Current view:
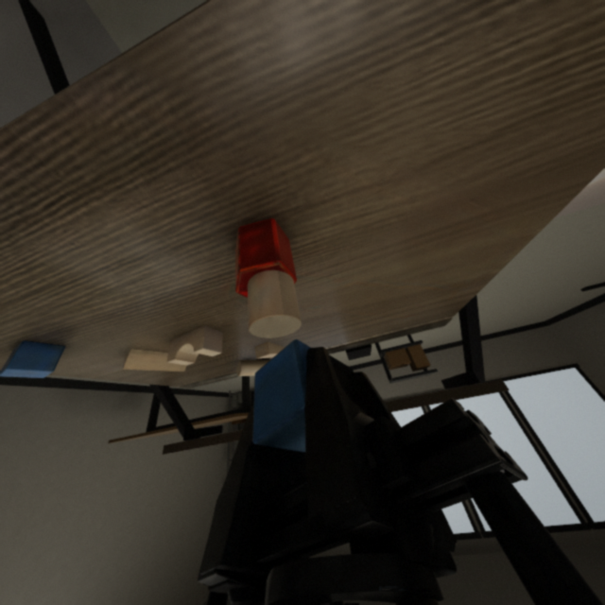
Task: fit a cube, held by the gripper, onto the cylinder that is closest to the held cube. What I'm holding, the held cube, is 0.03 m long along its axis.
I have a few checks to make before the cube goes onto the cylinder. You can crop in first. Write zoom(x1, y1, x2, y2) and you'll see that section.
zoom(180, 260, 380, 460)
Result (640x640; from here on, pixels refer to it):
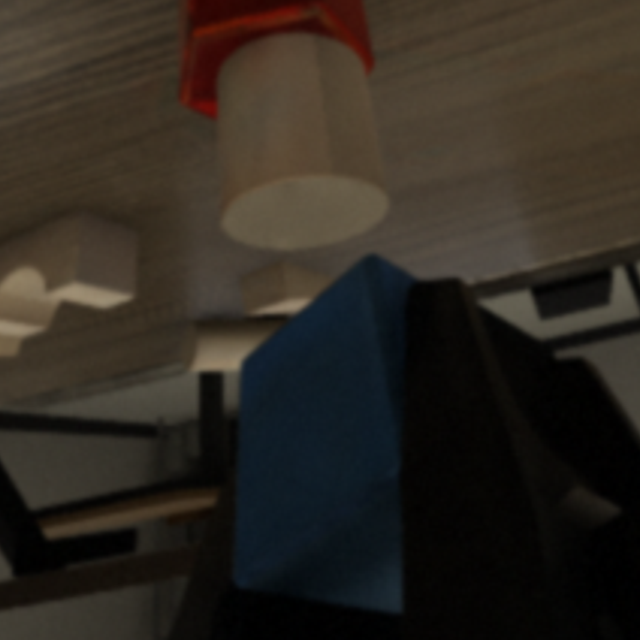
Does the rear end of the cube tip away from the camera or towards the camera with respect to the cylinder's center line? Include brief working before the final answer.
If it were straight, the cube would be seen about 77° from end-on
It's seen about 54° from end-on
Its rear end leans 77 - 54 = 23° towards the camera, so its leading end points away from the camera
Answer: Towards
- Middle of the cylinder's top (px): (307, 218)
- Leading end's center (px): (370, 340)
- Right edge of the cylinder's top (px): (390, 206)
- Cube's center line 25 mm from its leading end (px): (399, 510)
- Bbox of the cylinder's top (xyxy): [219, 178, 389, 250]
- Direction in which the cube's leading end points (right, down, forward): [-0.17, -0.57, 0.81]
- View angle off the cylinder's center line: 66°
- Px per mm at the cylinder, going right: 5.9
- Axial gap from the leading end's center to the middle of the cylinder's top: 22.0 mm
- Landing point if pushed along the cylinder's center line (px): (351, 211)
